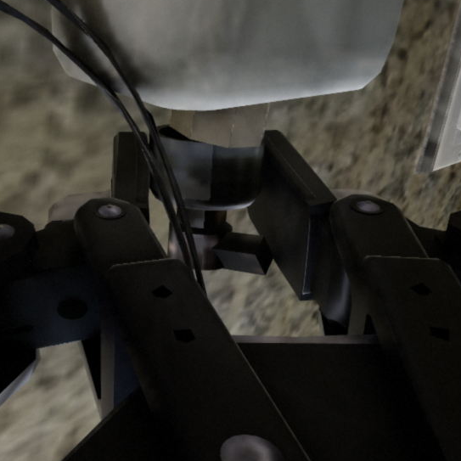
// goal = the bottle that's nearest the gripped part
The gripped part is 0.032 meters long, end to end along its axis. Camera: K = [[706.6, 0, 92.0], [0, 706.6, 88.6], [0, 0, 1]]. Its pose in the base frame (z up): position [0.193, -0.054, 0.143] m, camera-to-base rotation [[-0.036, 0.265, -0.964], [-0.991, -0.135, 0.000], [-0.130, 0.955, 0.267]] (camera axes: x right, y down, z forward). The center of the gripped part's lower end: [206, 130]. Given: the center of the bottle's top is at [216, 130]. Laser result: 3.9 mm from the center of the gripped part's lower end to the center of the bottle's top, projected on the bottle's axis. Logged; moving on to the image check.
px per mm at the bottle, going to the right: 4.9
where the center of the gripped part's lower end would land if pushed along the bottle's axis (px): [209, 113]
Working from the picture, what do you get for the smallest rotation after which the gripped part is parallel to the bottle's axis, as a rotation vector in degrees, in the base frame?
[-5, -6, 0]
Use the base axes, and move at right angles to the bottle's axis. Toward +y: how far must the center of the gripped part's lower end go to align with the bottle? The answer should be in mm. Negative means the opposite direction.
0
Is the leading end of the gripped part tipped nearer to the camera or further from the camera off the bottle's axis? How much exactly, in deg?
5° further
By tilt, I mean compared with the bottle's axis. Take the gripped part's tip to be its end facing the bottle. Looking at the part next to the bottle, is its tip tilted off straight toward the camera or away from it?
Its tip is tilted off away from the camera.
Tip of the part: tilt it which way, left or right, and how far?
6° to the right
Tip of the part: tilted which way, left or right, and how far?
6° to the left
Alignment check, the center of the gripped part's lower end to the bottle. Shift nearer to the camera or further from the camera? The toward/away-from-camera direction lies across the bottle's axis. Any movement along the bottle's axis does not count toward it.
nearer
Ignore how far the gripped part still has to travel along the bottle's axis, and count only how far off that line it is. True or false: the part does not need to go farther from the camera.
True
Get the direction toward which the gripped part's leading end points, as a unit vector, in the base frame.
[-0.11, 0.09, -0.99]
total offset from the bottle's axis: 12 mm
